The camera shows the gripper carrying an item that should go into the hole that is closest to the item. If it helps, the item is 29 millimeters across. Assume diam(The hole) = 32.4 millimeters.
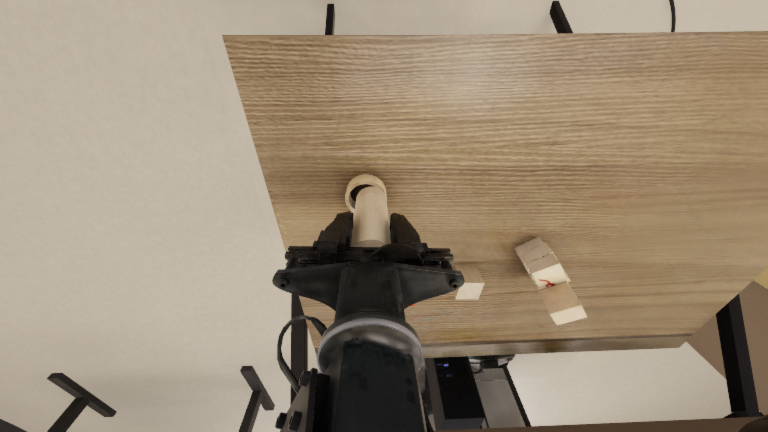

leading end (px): x=371, y=200
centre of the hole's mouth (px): x=365, y=199
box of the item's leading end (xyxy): [356, 186, 386, 213]
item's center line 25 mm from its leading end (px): x=371, y=212
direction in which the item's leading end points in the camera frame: [-0.04, -0.47, 0.88]
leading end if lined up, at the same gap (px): x=365, y=202
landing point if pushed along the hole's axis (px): x=371, y=198

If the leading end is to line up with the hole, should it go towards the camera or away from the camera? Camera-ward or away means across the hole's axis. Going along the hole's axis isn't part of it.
away

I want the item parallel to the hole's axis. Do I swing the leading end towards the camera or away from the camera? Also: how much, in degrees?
5° towards

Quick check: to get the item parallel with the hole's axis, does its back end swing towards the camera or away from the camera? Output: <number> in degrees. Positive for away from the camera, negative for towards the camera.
5

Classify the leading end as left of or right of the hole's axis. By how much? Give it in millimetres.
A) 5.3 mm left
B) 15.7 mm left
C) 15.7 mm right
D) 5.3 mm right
D

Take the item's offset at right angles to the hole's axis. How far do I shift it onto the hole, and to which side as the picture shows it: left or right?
5.3 mm to the left
